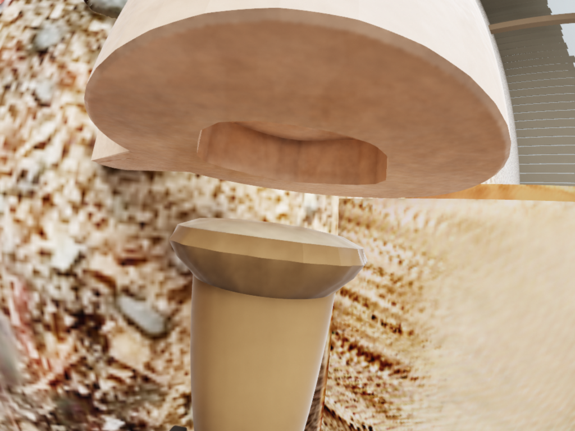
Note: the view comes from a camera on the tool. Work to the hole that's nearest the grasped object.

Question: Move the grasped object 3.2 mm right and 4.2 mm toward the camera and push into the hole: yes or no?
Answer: No. That move goes the wrong way. Shift the grasped object 3.2 mm right and 4.2 mm away from the camera. Then slide it straight in.
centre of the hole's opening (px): (292, 163)
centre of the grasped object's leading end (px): (272, 222)
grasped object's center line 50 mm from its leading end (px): (251, 395)
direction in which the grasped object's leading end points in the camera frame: [0.13, -0.99, 0.08]
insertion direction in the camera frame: [0.13, -0.99, 0.05]
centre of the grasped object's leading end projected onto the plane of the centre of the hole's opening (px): (280, 158)
